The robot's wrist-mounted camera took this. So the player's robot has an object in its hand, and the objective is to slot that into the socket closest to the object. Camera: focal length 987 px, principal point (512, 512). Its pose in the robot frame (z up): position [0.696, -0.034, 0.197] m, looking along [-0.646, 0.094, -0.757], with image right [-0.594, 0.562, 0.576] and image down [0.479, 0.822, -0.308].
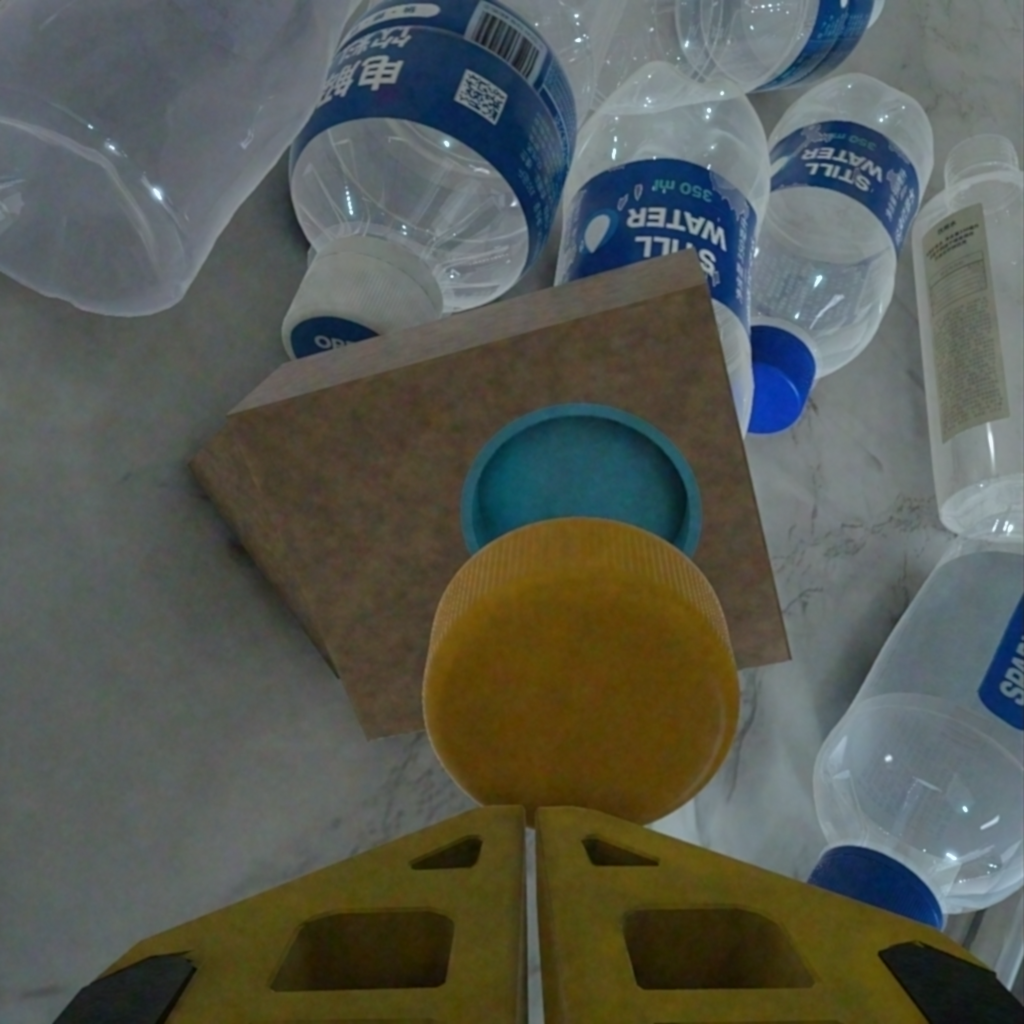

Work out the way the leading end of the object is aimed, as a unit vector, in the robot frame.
[-0.81, -0.22, -0.54]
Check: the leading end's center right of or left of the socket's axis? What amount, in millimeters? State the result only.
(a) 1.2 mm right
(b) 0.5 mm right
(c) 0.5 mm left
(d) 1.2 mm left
a
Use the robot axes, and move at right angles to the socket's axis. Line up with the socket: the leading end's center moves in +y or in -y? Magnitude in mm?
+y, 4.8 mm
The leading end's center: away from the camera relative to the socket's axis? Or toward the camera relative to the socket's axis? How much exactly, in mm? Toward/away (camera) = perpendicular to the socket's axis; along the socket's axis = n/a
Toward, 7.3 mm
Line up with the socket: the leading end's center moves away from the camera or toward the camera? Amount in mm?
Away, 7.3 mm
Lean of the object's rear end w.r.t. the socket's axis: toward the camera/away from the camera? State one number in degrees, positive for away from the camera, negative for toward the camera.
-1.1
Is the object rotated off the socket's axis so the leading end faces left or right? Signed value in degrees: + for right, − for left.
-3.2
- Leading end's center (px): (578, 650)
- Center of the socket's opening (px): (579, 518)
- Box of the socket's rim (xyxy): [471, 414, 690, 612]
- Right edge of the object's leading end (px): (725, 660)
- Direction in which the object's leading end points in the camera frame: [0.05, -0.40, 0.91]
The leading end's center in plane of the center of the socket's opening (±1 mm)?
No
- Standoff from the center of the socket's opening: 47.6 mm
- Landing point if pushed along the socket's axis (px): (591, 473)
